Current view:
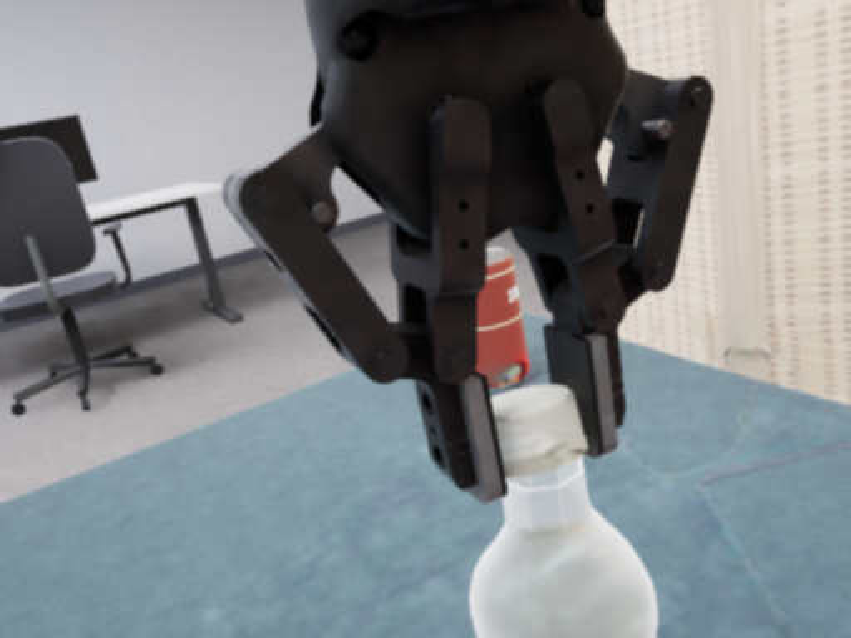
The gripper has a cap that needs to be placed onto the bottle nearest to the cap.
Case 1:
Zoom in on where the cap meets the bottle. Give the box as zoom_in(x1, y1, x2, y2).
zoom_in(470, 360, 670, 560)
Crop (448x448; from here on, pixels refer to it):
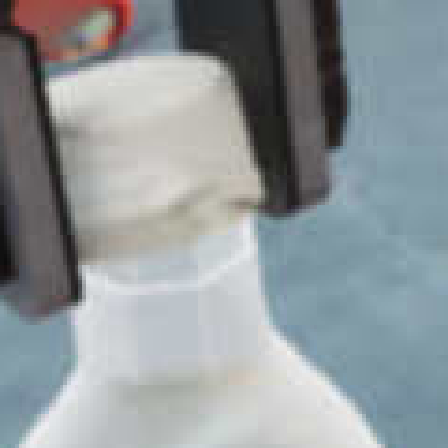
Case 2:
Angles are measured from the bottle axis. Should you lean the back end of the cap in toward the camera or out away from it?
toward
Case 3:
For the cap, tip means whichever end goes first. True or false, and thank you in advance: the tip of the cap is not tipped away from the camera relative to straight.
True
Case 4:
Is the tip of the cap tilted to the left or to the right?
The tip is tilted to the right.
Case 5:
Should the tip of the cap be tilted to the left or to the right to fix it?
The tip should be tilted to the left.
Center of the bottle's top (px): x=158, y=241
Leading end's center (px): x=142, y=213
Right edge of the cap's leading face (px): x=262, y=188
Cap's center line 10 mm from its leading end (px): x=124, y=140
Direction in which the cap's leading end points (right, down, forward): [0.25, 0.96, 0.12]
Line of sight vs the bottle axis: 60°
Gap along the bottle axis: 3 mm
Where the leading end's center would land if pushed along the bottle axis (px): x=145, y=233
